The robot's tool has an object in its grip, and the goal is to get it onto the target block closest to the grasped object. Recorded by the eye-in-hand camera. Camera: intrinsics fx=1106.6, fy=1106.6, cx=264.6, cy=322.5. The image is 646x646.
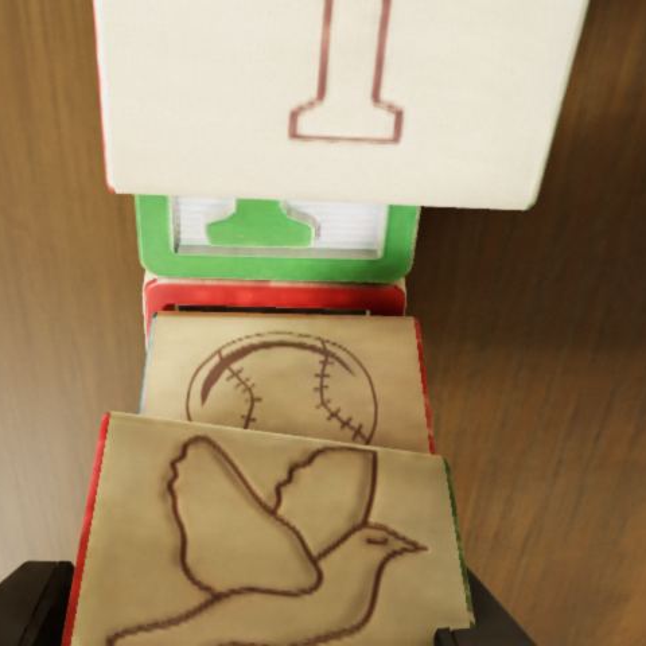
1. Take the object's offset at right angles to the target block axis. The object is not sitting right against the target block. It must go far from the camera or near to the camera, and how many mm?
Near to the camera, by 19.6 mm.

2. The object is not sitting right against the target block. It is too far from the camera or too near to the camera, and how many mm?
Too far from the camera, by 19.6 mm.

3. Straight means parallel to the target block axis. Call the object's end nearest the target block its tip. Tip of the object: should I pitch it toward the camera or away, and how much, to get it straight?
Toward, 5°

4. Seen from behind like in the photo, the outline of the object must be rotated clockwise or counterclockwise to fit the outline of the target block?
counterclockwise

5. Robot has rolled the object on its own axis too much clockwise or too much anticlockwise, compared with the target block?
clockwise

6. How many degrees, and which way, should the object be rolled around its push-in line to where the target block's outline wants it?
9° counterclockwise.

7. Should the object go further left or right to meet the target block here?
right
